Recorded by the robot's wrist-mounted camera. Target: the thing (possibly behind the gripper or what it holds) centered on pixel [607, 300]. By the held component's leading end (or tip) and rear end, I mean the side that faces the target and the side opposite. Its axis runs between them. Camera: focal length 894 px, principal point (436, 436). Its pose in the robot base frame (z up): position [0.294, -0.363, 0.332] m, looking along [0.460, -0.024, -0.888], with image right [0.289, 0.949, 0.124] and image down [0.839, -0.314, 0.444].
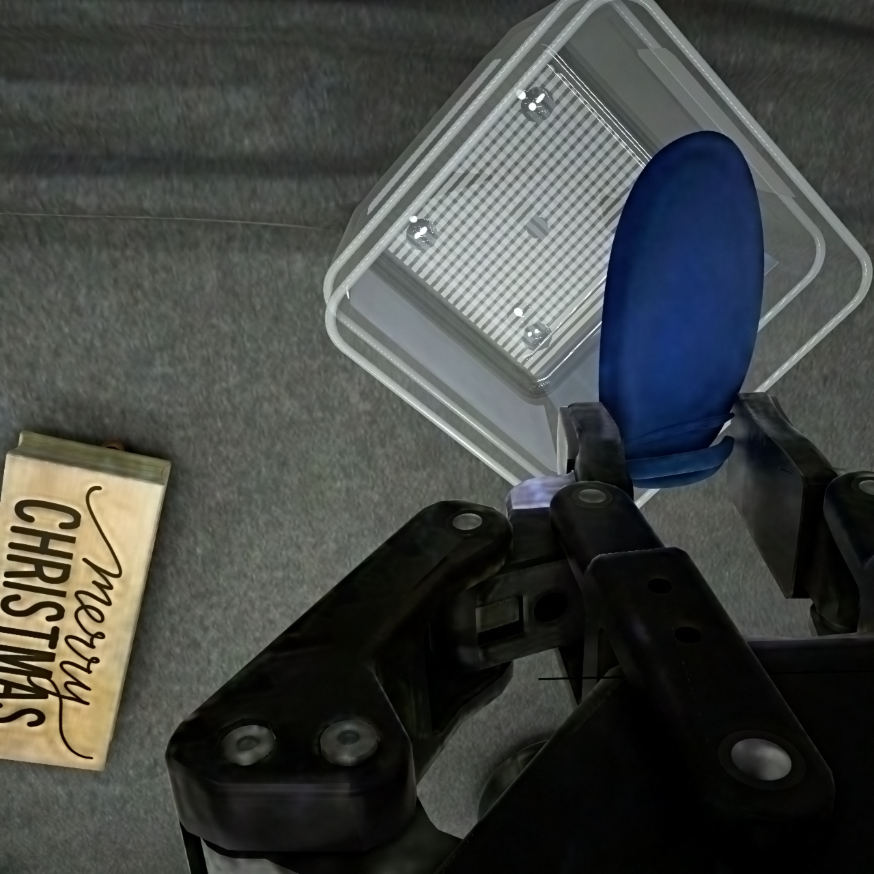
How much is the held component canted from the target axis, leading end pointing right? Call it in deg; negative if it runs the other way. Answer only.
8
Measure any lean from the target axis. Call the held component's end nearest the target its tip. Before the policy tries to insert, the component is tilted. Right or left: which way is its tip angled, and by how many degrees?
Right, 8 degrees
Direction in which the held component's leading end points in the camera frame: [0.01, -0.34, 0.94]
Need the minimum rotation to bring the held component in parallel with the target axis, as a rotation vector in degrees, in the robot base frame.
[-5, 9, 0]
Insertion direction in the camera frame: [-0.12, -0.44, 0.89]
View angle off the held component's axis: 19 degrees
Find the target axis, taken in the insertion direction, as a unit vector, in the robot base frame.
[0.00, 0.00, -1.00]
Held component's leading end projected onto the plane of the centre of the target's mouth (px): (603, 251)
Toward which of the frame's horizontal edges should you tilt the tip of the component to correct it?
Toward the top edge
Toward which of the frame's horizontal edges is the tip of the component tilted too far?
Toward the bottom edge
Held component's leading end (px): (679, 320)
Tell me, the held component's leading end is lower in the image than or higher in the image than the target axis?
Higher
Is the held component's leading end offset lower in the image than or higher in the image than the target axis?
Higher
